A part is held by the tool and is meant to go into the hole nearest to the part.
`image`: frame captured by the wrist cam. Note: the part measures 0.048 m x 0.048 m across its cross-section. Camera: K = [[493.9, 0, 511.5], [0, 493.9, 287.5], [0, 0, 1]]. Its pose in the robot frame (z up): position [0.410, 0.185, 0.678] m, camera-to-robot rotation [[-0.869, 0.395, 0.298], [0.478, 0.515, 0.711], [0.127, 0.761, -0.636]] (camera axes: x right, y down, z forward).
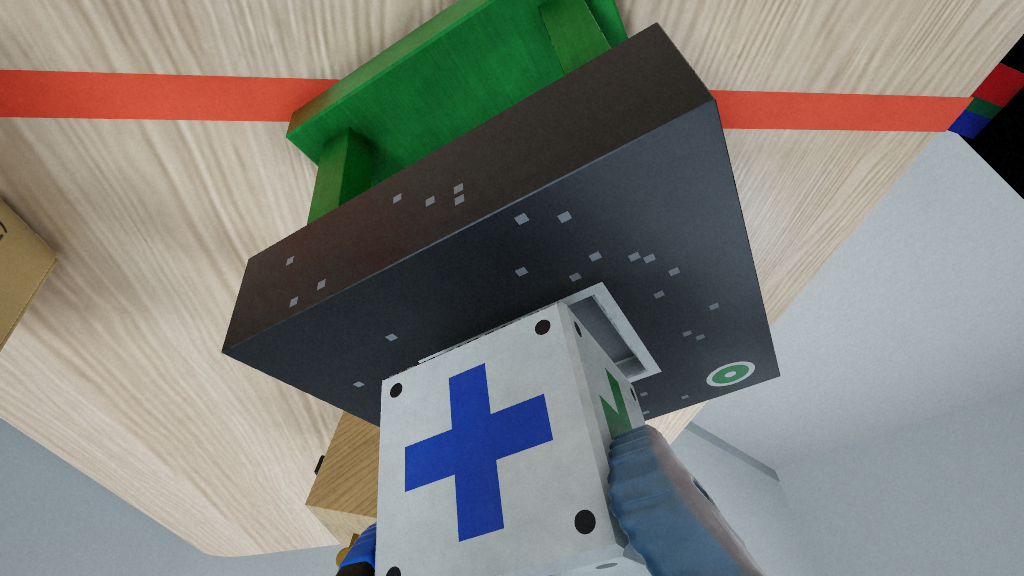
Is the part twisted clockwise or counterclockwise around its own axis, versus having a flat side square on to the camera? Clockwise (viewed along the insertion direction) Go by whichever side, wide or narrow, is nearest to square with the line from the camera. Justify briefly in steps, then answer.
Across its leading end, its midline runs from [438, 412] to [602, 345]
Square to the camera, that would run from [422, 396] to [608, 365]
So it's rolled about 24° counterclockwise
Answer: counterclockwise
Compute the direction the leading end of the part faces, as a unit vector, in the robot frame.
[0.01, 0.00, -1.00]
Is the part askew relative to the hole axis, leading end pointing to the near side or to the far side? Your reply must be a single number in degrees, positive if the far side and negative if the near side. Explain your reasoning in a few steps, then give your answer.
Leading end at [515, 380]
30 mm back along its center line: [535, 503]
If it were straight, that would be at [534, 503]
The difference has a component of 0.2 px to the near side
At about 1.4 px/mm, that's 0.2 / 1.4 = 0.1 mm
Its back end leans asin(0.1 / 30) = 0° that way
Answer: 0
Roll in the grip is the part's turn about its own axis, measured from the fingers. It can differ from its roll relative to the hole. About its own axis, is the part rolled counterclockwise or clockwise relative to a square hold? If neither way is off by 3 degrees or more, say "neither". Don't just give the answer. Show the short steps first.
Across its leading end, its midline runs from [438, 412] to [602, 345]
Square in the fingers, that would run from [439, 412] to [601, 344]
So it's rolled about 1° clockwise
Answer: neither
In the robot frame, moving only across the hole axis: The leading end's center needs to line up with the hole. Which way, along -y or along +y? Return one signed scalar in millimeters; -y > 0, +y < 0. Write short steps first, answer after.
Move right ≈ 9.9 mm, along [-0.93, 0.37, 0.00]
Move to the far side ≈ 25.1 mm, along [0.37, 0.93, 0.00]
y: 9.9 × 0.37 + 25.1 × 0.93 = 27.0 mm
Answer: -27.0
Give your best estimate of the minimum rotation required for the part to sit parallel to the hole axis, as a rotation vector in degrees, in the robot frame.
[0, 1, 0]
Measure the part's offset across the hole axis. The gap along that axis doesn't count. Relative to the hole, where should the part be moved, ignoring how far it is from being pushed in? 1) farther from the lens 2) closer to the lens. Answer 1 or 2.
1
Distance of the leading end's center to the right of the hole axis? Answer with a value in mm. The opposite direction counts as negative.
-9.9
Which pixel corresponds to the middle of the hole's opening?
[549, 366]
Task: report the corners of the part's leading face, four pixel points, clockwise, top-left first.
[377, 377], [561, 295], [633, 383], [484, 438]
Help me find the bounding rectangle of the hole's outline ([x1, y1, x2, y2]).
[437, 295, 647, 418]
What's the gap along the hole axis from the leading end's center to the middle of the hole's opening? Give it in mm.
16.7 mm
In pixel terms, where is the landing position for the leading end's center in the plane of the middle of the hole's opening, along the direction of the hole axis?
[507, 327]
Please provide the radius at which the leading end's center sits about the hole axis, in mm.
27.0 mm
